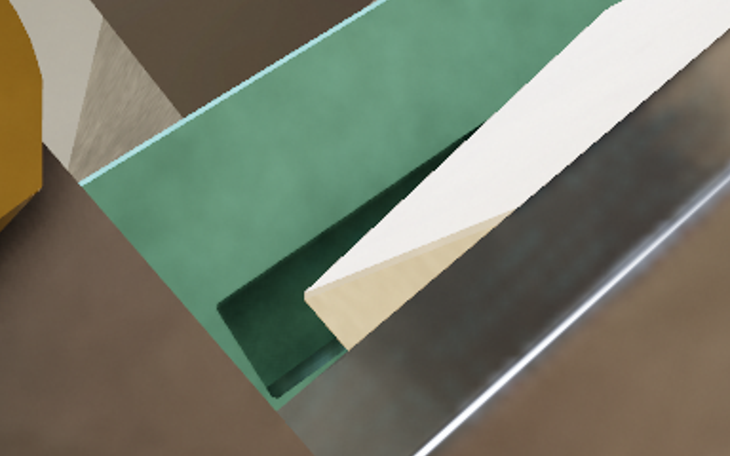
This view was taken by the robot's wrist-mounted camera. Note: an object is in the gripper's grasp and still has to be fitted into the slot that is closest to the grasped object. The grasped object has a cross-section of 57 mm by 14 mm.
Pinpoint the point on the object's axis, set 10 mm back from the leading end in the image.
(533, 173)
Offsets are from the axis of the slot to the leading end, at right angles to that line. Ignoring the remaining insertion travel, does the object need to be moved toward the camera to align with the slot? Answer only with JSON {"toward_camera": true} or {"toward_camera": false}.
{"toward_camera": false}
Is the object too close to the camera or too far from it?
Too close
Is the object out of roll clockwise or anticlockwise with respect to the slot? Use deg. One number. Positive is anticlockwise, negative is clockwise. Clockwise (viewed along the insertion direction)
8.4
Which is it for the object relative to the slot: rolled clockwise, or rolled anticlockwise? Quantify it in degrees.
anticlockwise, 8.4°
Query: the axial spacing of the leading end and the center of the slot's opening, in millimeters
32.9 mm
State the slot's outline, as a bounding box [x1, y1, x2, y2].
[214, 103, 564, 401]
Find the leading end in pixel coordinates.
(496, 189)
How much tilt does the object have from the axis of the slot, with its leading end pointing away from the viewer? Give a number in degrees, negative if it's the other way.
7.3
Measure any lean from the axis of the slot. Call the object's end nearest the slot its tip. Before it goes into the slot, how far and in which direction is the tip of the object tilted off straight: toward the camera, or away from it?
7.3° away from the camera
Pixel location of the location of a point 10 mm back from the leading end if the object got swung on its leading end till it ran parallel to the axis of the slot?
(541, 170)
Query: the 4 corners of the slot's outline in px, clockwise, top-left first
(214, 305), (511, 103), (564, 189), (274, 401)
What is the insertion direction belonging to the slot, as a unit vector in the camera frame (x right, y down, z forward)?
[-0.44, 0.23, 0.87]
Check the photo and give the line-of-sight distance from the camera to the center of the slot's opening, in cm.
26.1 cm
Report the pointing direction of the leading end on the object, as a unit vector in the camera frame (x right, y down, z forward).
[-0.34, 0.18, 0.92]
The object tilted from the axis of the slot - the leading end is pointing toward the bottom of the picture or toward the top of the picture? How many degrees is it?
up, 0.1°
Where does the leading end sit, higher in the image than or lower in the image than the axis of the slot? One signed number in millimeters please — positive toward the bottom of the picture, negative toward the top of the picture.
-1.6
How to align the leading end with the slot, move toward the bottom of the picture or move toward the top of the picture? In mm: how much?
down, 1.6 mm
